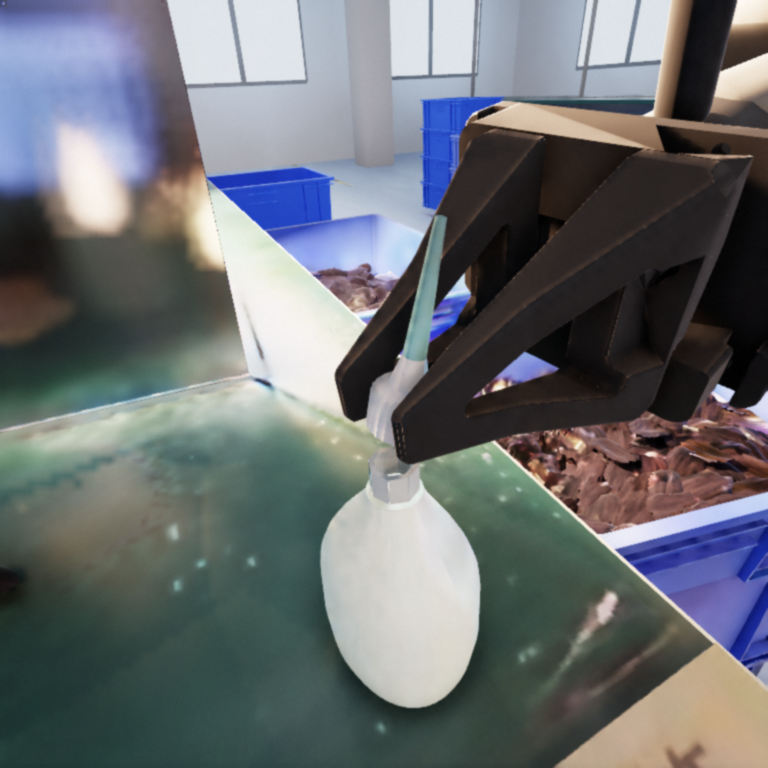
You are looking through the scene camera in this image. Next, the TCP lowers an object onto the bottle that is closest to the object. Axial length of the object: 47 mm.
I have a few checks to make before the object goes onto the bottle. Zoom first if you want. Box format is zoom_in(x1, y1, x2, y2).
zoom_in(230, 270, 580, 620)
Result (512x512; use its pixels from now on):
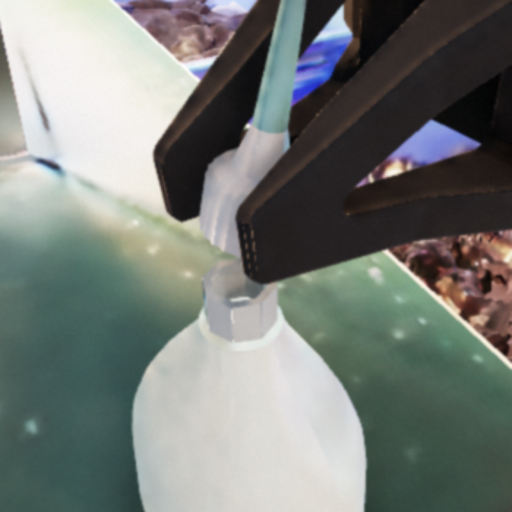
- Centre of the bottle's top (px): [239, 281]
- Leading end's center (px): [250, 228]
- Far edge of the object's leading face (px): [248, 199]
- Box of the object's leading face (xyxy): [198, 199, 301, 262]
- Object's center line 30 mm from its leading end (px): [284, 49]
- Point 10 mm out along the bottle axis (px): [237, 232]
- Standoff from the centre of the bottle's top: 10 mm
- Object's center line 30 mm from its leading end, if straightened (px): [245, 49]
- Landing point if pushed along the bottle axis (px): [251, 275]
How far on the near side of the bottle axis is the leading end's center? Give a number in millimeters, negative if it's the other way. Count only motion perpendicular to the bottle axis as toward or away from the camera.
-1
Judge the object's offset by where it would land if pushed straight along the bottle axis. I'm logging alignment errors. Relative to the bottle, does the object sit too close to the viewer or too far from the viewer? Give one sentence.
It sits too far from the viewer.
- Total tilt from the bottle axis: 10°
